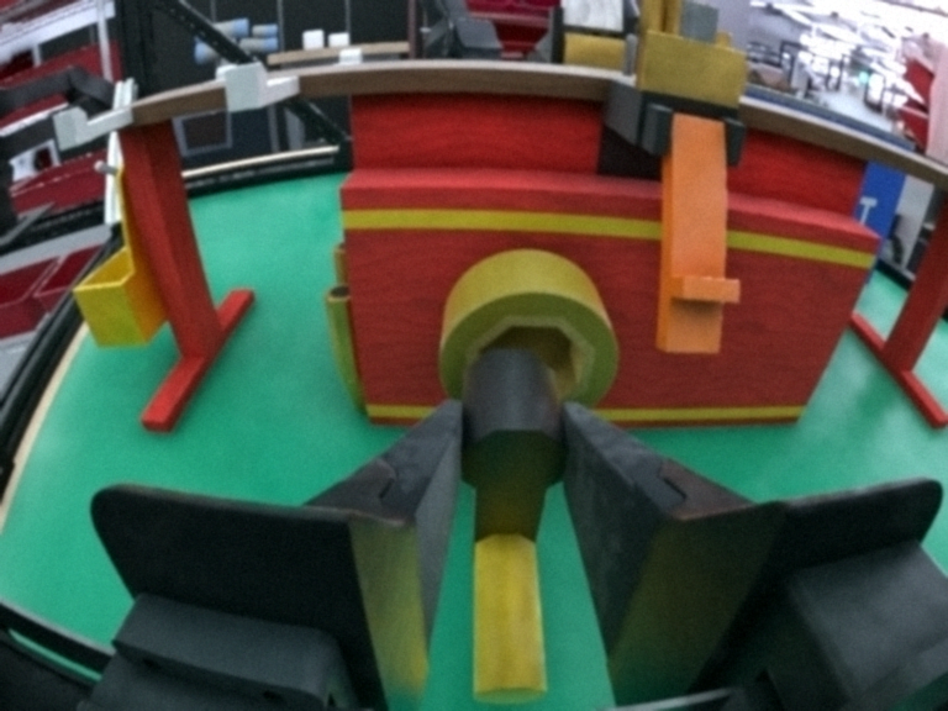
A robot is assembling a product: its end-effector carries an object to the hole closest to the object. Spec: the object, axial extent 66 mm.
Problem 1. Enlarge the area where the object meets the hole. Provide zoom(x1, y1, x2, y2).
zoom(290, 191, 810, 711)
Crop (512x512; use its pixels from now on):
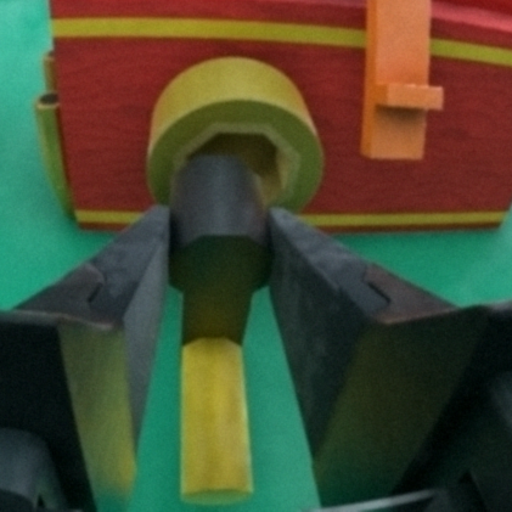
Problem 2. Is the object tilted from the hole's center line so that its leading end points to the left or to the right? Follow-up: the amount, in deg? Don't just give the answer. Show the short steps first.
Leading end at [214, 190]
50 mm back along its center line: [227, 368]
If it were straight, that would be at [224, 371]
The difference has a component of 3.4 px to the right
At about 5.63 px/mm, that's 3.4 / 5.63 = 0.6 mm
Its back end leans asin(0.6 / 50) = 1° that way, so its leading end points to the left
Answer: Left, 1°
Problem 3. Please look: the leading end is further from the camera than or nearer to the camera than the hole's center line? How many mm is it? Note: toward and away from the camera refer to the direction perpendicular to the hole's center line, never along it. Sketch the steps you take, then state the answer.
Leading end at [214, 190], hole at [236, 176]
Gap along the axis ≈ 7.0 mm
Pushed straight in, it lands at [213, 173]
Its miss has a component of 5.2 px nearer to the camera
Scale that way ≈ 2.95 px/mm
Offset = 5.2 / 2.95 = 1.8 mm
Answer: Nearer, 1.8 mm
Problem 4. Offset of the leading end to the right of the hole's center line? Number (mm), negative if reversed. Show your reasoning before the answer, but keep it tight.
Leading end at [214, 190], hole at [236, 176]
Gap along the axis ≈ 7.0 mm
Pushed straight in, it lands at [213, 173]
Its miss has a component of 22.7 px to the left
Scale that way ≈ 3.79 px/mm
Offset = 22.7 / 3.79 = 6.0 mm
Answer: -6.0
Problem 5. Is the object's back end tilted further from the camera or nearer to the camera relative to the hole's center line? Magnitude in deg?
Nearer, 1°
